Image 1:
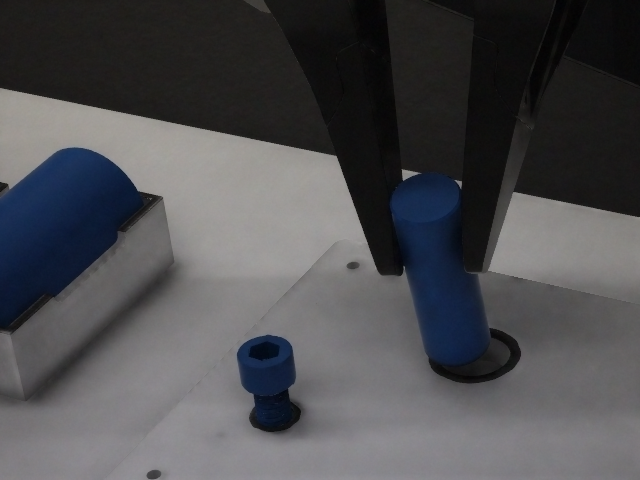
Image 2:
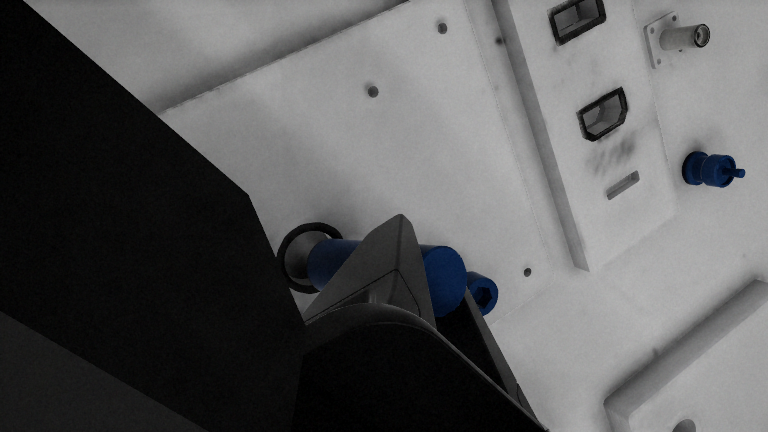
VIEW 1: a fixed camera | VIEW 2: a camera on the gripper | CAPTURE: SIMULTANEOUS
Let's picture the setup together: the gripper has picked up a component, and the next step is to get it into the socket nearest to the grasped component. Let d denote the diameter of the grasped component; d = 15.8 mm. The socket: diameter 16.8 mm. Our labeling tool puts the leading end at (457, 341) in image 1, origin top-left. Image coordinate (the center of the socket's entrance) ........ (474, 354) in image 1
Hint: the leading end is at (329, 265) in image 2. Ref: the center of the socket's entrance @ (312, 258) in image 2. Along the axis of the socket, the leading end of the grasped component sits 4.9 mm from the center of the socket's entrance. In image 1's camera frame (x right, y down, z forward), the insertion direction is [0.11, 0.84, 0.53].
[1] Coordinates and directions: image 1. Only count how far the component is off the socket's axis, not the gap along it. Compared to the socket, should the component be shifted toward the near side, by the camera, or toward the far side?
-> Toward the far side, 1.1 mm.

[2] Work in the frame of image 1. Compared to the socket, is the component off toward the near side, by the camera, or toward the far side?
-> Toward the near side, 1.1 mm.

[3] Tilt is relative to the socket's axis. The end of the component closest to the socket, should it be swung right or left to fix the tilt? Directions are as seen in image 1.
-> It should be swung left.

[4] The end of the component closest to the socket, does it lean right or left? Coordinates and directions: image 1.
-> It leans right.

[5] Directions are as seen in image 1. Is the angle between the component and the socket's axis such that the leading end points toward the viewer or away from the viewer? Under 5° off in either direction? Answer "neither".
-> away

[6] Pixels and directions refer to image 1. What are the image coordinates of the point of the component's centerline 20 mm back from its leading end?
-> (444, 285)

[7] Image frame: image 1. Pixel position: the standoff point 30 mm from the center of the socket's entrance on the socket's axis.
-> (464, 247)

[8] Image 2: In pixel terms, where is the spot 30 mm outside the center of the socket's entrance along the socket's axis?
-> (348, 288)

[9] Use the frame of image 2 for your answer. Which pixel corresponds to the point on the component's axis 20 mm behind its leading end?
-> (368, 270)

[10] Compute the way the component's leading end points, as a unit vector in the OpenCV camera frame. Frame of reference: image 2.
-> [-0.59, 0.00, 0.81]

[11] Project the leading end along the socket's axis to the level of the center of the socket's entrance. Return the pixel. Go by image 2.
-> (324, 261)

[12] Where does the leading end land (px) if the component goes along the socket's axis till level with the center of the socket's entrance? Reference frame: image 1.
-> (458, 358)

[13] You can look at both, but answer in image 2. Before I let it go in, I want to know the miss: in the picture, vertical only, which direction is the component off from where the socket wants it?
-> Down

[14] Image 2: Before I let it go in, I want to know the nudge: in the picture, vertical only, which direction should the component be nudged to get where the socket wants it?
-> Up

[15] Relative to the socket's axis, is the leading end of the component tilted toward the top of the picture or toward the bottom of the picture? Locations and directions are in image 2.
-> down

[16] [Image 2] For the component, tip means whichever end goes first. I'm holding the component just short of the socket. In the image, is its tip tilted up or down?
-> Down
